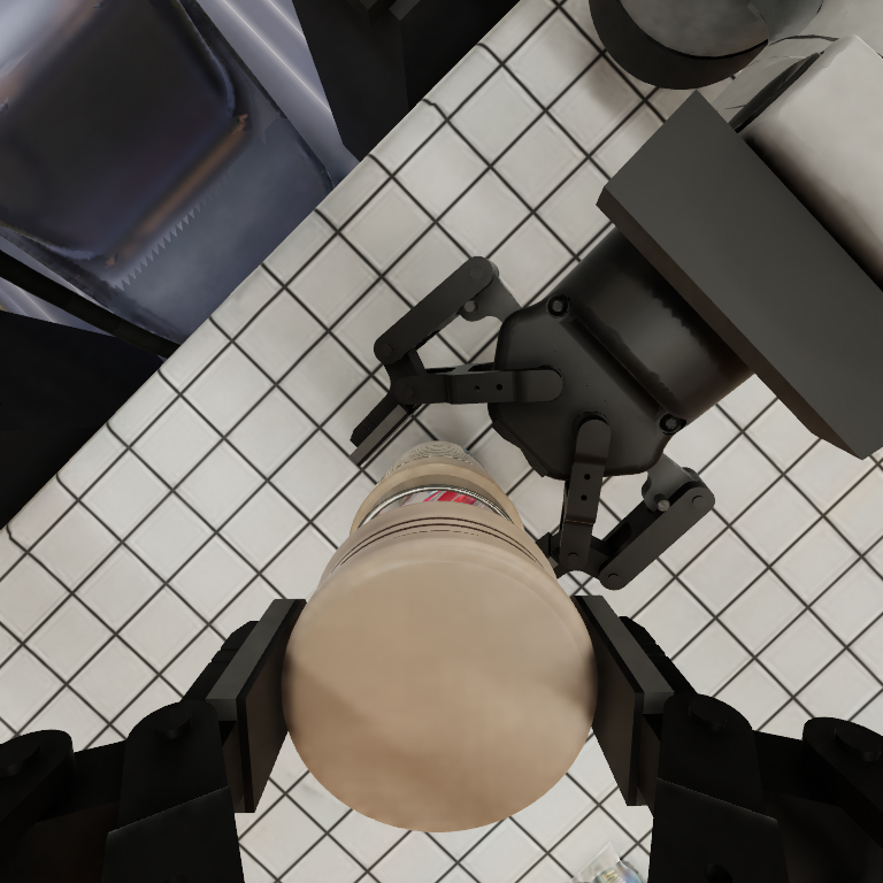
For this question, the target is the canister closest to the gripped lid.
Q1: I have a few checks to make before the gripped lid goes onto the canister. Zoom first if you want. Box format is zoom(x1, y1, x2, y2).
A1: zoom(190, 380, 630, 820)
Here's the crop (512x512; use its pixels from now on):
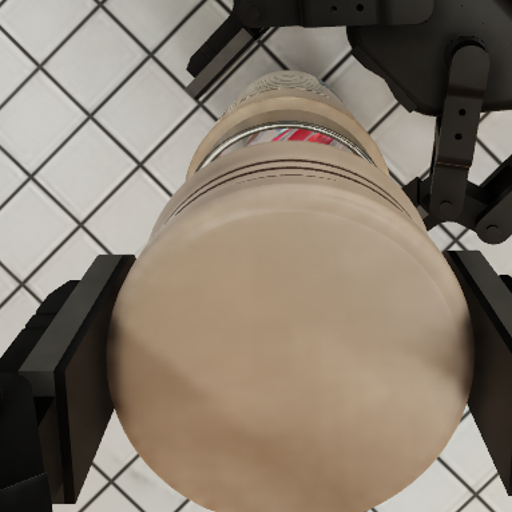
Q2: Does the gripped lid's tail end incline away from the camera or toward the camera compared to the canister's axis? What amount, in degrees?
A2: Away, 5 degrees
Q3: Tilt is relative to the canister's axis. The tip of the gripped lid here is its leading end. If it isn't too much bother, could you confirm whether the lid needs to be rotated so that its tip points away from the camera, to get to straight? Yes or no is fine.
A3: Yes
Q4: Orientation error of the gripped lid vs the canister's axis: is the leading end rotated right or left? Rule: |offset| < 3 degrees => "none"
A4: none
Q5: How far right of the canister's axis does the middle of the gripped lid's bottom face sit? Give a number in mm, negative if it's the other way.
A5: 0.5
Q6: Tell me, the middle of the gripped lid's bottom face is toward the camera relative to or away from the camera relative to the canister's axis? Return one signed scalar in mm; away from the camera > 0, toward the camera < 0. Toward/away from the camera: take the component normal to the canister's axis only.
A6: 4.2
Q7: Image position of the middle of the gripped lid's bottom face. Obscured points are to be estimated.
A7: [289, 280]
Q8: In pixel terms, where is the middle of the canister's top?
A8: [287, 229]
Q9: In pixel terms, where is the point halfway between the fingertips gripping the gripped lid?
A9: [289, 295]
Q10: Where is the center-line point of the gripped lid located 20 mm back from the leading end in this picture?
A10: [290, 334]
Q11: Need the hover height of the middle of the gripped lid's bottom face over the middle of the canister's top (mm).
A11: 21.2 mm
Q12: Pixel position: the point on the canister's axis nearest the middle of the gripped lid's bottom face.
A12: [287, 261]
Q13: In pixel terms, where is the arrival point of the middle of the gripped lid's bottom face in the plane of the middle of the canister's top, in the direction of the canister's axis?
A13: [289, 245]
